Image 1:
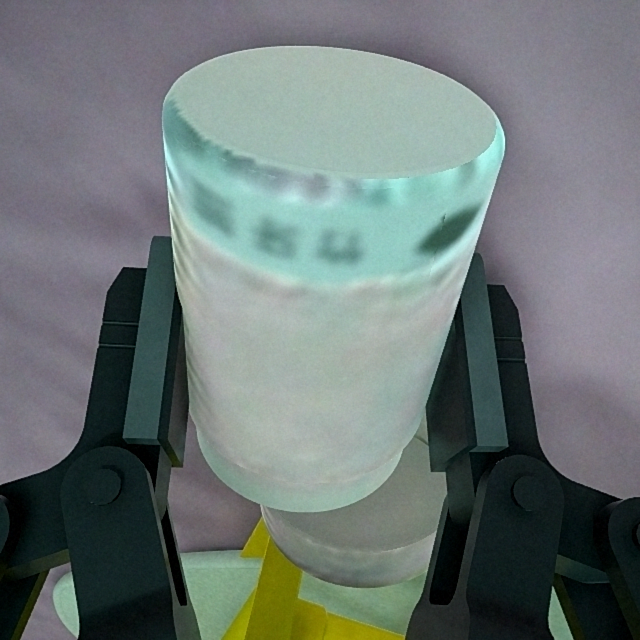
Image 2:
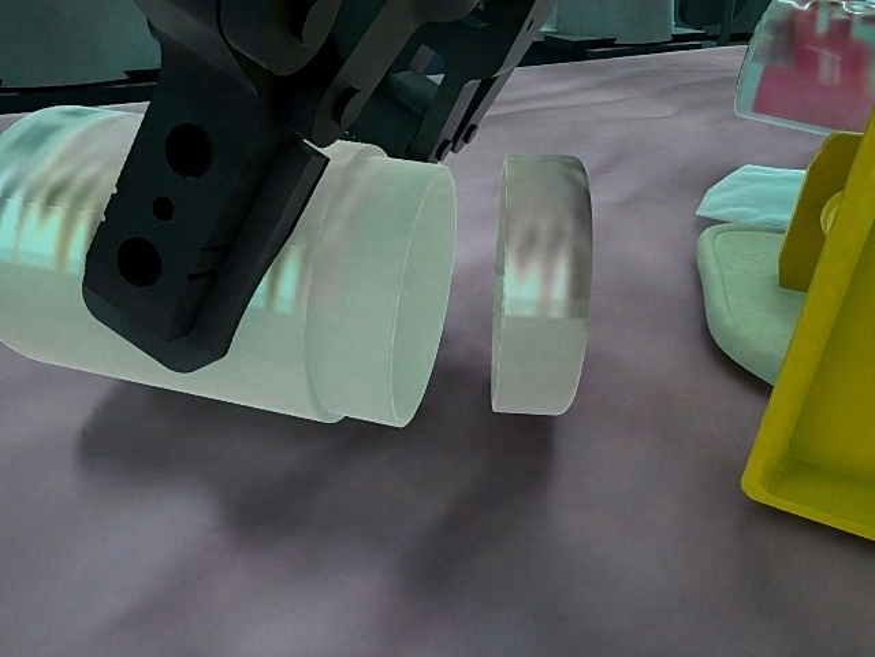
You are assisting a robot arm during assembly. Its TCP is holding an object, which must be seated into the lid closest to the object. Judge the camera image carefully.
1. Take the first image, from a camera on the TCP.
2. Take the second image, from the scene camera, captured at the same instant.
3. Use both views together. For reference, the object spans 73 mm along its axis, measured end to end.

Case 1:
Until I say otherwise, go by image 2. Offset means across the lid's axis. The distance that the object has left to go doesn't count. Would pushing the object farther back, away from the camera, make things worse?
No
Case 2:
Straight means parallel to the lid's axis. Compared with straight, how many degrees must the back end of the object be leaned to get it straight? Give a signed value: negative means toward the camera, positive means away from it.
-6.5°
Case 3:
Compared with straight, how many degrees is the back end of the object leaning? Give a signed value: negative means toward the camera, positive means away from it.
+6.5°
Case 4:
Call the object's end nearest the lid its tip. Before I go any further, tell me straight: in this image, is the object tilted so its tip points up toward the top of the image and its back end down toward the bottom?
No
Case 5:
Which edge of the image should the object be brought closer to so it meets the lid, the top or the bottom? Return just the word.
top
